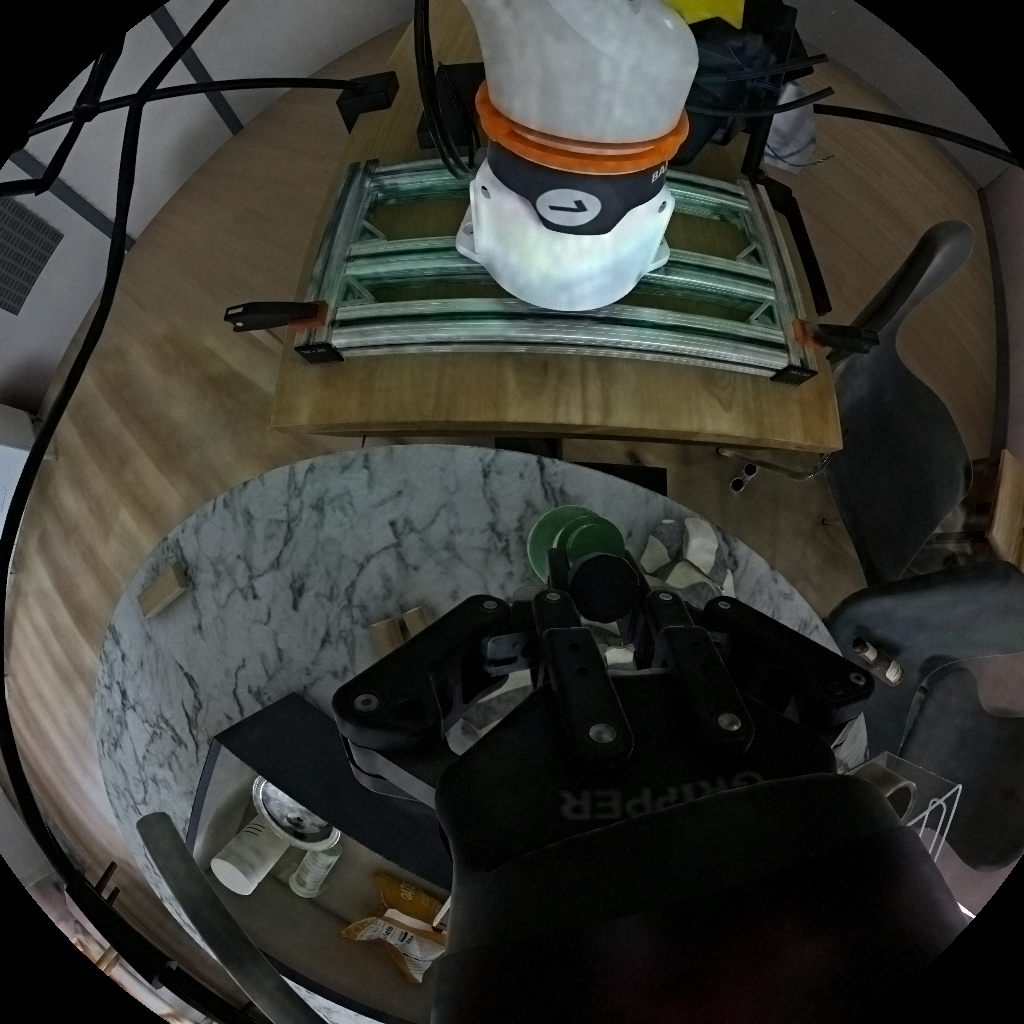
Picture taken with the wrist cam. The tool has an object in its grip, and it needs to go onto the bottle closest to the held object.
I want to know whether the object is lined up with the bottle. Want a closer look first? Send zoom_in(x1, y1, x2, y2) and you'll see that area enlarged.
zoom_in(480, 470, 690, 680)
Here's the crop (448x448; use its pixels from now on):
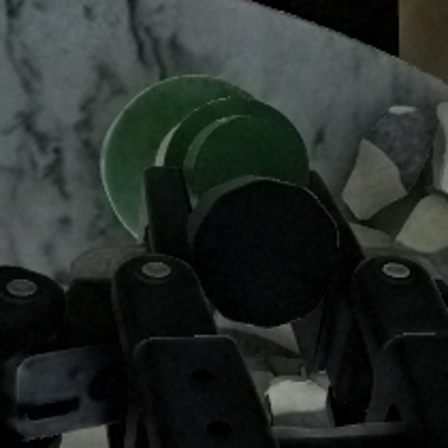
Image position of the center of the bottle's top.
(252, 174)
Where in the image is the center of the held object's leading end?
(249, 244)
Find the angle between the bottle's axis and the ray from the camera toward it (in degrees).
10 deg
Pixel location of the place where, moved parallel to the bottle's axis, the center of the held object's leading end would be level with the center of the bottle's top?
(243, 241)
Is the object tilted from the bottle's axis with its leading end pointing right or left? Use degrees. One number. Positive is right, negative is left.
0
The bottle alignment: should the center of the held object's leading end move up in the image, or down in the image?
Up
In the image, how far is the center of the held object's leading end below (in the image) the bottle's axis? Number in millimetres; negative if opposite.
11
